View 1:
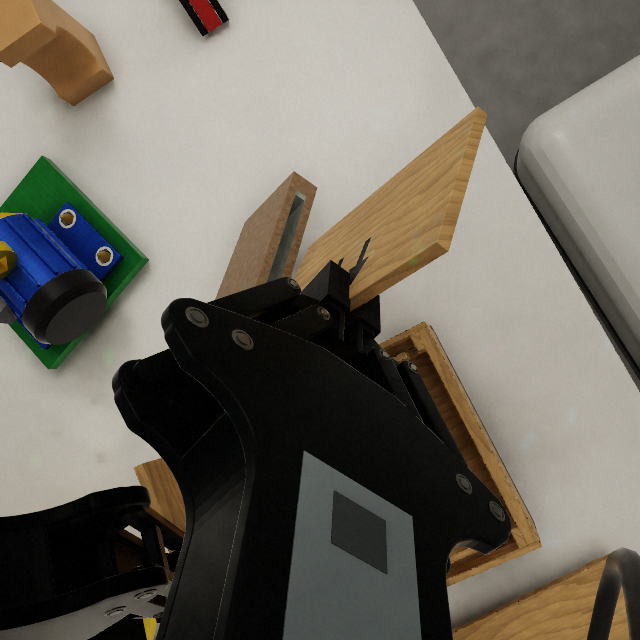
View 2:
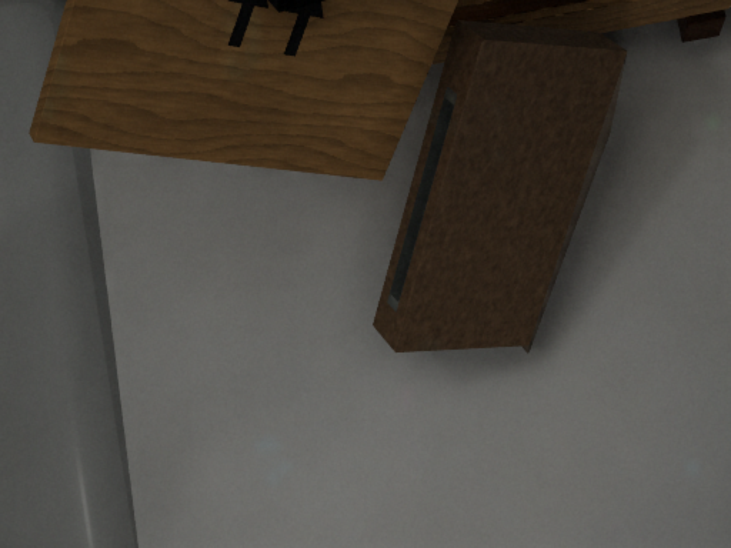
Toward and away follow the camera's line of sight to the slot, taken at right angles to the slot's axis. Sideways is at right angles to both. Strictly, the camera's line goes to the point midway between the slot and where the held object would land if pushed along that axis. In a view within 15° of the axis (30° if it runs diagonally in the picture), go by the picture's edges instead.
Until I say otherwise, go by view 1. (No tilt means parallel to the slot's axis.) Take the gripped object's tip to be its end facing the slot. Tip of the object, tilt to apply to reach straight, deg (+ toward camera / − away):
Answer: 6°

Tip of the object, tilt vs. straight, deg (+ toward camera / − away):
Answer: -6°

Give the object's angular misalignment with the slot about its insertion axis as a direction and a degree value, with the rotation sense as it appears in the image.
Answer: clockwise 5 deg

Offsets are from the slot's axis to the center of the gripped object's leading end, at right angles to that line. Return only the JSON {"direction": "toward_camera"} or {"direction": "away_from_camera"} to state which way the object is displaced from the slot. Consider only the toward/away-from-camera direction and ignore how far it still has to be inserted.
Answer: {"direction": "toward_camera"}

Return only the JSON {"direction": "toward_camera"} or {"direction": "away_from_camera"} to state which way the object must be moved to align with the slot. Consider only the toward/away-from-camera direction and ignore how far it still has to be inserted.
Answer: {"direction": "away_from_camera"}

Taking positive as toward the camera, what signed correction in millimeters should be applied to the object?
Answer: -25 mm

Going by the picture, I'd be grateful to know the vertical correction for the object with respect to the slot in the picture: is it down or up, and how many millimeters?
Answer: Up, 17 mm

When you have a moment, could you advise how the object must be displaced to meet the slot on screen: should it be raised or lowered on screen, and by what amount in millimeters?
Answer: Raised, 17 mm

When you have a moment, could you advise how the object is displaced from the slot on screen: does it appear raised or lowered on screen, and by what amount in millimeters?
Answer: Lowered, 17 mm
